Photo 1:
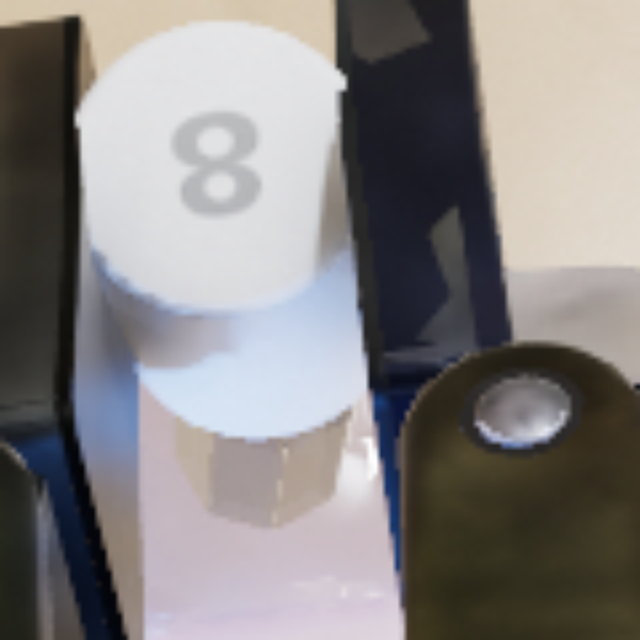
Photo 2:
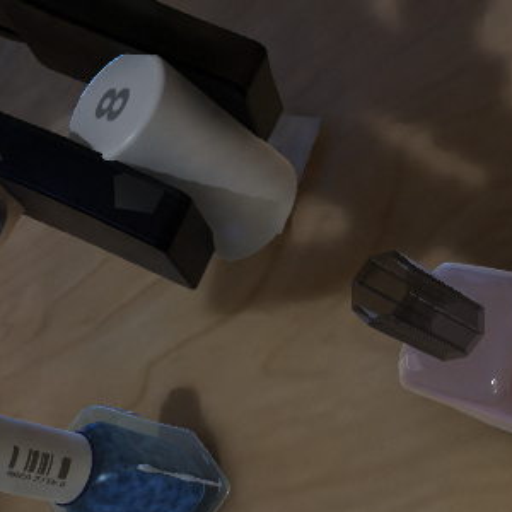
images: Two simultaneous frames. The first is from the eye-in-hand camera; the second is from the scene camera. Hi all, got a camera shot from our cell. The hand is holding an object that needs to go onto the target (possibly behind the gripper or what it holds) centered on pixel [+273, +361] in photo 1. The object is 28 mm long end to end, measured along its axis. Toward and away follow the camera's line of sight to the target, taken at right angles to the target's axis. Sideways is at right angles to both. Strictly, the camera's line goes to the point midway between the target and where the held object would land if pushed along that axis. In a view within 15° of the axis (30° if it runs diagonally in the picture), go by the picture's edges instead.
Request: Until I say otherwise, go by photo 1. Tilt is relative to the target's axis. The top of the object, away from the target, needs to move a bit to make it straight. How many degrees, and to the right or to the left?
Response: 6.4° to the right
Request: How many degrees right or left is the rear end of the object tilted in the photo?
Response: 6.4° left.
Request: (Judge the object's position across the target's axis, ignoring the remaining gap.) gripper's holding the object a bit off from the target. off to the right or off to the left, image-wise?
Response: to the left
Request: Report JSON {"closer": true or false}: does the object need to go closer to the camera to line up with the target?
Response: {"closer": false}
